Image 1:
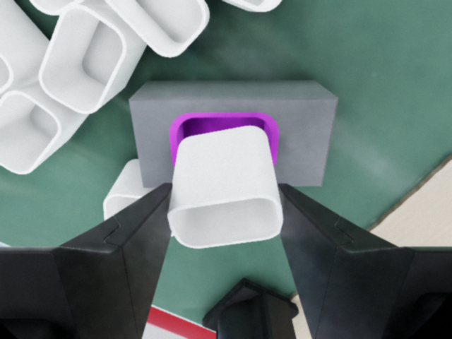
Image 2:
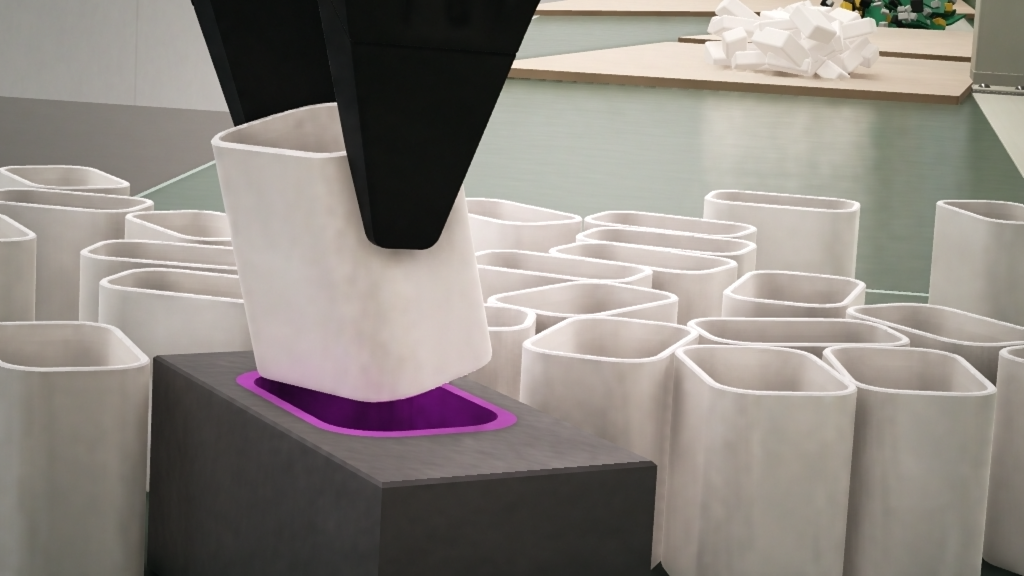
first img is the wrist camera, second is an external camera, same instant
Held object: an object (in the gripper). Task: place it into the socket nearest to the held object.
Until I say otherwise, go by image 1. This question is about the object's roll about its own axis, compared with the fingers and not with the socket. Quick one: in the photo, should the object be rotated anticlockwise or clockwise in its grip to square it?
It should be rotated clockwise in its grip.
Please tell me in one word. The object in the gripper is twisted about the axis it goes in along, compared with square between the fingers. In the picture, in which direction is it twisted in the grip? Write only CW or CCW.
CCW
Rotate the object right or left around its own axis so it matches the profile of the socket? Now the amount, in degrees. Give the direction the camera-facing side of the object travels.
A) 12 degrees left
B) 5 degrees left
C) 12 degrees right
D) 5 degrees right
C
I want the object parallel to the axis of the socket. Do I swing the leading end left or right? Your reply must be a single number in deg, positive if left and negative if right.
1
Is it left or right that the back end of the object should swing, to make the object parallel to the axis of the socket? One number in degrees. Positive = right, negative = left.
1
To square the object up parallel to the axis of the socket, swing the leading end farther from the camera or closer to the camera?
farther
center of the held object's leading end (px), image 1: [224, 153]
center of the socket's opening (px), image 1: [224, 147]
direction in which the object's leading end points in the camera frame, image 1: [-0.02, -0.68, 0.73]
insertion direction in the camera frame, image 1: [-0.02, -0.48, 0.88]
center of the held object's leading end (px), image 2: [373, 365]
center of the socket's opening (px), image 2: [373, 398]
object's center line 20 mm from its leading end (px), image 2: [352, 253]
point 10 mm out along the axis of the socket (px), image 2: [376, 340]
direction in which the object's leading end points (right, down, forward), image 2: [0.16, 0.95, 0.28]
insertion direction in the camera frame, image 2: [-0.05, 0.98, 0.17]
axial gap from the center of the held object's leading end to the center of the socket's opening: 6 mm
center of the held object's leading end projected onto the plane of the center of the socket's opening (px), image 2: [372, 398]
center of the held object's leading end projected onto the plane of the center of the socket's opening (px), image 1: [224, 148]
